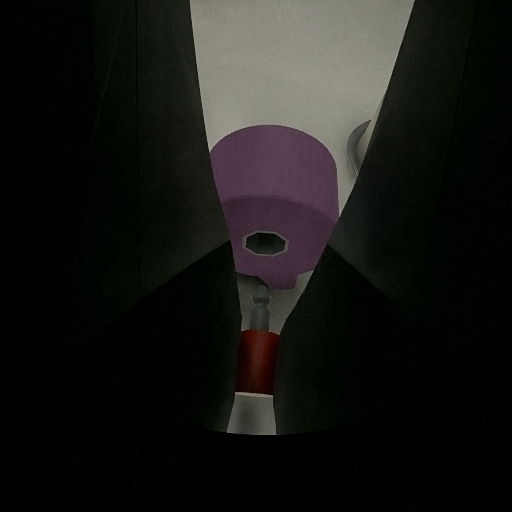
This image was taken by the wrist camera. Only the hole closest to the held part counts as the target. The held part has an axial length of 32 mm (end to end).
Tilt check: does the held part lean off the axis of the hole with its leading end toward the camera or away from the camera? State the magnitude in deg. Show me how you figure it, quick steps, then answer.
Leading end at [262, 285]
30 mm back along its center line: [254, 389]
If it were straight, that would be at [254, 387]
The difference has a component of 1.8 px away from the camera
At about 0.67 px/mm, that's 1.8 / 0.67 = 2.7 mm
Its tail end leans asin(2.7 / 30) = 5° that way, so its leading end points toward the camera
So: toward, 5 degrees

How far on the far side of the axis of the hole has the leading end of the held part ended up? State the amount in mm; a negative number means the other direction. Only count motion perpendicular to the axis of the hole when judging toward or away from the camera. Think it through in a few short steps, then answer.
Leading end at [262, 285], hole at [265, 244]
Gap along the axis ≈ 12.5 mm
Pushed straight in, it lands at [264, 251]
Its miss has a component of 7.0 px away from the camera
Scale that way ≈ 1.64 px/mm
Offset = 7.0 / 1.64 = 4.3 mm
So: 4.3

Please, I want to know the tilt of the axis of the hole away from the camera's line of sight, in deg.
58 degrees

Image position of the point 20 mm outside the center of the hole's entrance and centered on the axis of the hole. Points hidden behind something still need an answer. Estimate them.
[260, 302]

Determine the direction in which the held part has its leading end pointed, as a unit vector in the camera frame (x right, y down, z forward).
[0.08, -0.90, 0.43]
